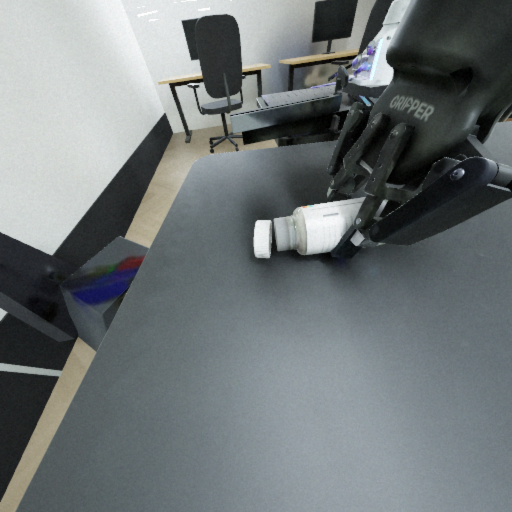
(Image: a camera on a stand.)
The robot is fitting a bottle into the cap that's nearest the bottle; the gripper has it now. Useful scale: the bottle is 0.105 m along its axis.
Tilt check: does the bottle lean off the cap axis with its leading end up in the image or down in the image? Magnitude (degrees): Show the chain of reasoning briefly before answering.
Leading end at (275, 235)
50 mm back along its center line: (323, 228)
If it were straight, that would be at (325, 236)
The difference has a component of 8.0 px up in the image
At about 0.98 px/mm, that's 8.0 / 0.98 = 8.2 mm
Its back end leans asin(8.2 / 50) = 9° that way, so its leading end points down in the image
Final answer: down, 9 degrees

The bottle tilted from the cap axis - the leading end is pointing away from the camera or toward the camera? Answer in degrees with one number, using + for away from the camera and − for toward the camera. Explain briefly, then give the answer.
If it were straight, the bottle would be seen about 87° from end-on
It's seen about 93° from end-on
Its back end leans 93 - 87 = 6° away from the camera, so its leading end points toward the camera
Final answer: -6

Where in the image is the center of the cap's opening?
(270, 239)

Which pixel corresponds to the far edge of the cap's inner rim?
(271, 239)

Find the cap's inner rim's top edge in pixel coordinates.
(270, 222)

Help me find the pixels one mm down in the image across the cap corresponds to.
1.0

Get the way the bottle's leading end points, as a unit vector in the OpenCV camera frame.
[-0.99, 0.13, 0.08]

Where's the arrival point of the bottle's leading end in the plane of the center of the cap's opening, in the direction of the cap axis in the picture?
(270, 235)
